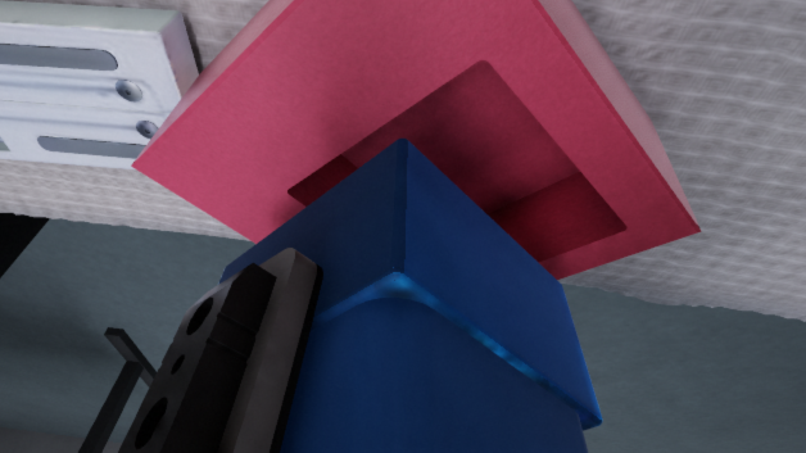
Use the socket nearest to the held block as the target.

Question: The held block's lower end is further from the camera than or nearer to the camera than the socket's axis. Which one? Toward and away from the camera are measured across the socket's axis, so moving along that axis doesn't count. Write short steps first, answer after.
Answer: Leading end at (394, 278), socket at (454, 210)
Gap along the axis ≈ 18.2 mm
Pushed straight in, it lands at (401, 225)
Its miss has a component of 19.8 px further from the camera
Scale that way ≈ 2.27 px/mm
Offset = 19.8 / 2.27 = 8.7 mm
Answer: Further
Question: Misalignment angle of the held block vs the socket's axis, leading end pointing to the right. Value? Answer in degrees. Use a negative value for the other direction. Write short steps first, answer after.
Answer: Leading end at (394, 278)
30 mm back along its center line: (388, 388)
If it were straight, that would be at (378, 394)
The difference has a component of 10.3 px to the right
At about 4.57 px/mm, that's 10.3 / 4.57 = 2.3 mm
Its rear end leans asin(2.3 / 30) = 4° that way, so its leading end points to the left
Answer: -4
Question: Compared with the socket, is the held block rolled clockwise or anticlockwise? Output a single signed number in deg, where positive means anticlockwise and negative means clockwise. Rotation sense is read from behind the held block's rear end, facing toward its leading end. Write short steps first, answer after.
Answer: Across its leading end, its midline runs from (314, 323) to (494, 221)
Matched to the socket, that would run from (313, 323) to (494, 221)
So it's rolled about 0°
Answer: 0
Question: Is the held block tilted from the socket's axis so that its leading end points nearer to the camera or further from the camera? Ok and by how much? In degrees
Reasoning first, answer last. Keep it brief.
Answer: If it were straight, the held block would be seen about 57° from end-on
It's seen about 51° from end-on
Its rear end leans 57 - 51 = 6° nearer to the camera, so its leading end points further from the camera
Answer: Further, 6°
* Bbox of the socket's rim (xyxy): [284, 57, 629, 299]
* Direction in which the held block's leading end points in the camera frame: [0.03, -0.63, 0.78]
